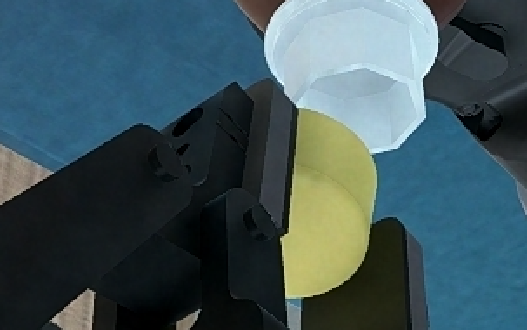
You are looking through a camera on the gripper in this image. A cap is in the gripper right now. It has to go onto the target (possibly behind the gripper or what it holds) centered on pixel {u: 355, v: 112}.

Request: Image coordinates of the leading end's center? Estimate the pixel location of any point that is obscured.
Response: [292, 175]
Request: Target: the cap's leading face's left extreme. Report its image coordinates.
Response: [209, 171]
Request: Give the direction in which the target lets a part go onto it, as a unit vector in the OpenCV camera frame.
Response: [0.00, -0.77, 0.63]
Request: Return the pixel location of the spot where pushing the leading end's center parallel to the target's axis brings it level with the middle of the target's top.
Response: [292, 148]
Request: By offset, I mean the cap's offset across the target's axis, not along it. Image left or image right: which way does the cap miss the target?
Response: Image left
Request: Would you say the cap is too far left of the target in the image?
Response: Yes
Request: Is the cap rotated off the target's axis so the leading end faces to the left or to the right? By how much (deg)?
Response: 8° right
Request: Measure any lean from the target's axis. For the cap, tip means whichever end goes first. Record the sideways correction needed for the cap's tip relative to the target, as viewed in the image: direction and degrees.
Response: Left, 8°
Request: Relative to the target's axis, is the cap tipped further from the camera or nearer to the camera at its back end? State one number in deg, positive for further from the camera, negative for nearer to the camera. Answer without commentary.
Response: -12
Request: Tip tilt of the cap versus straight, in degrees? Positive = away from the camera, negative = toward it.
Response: +12°
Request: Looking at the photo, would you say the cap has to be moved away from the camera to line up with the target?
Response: No
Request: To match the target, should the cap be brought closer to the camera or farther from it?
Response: Closer
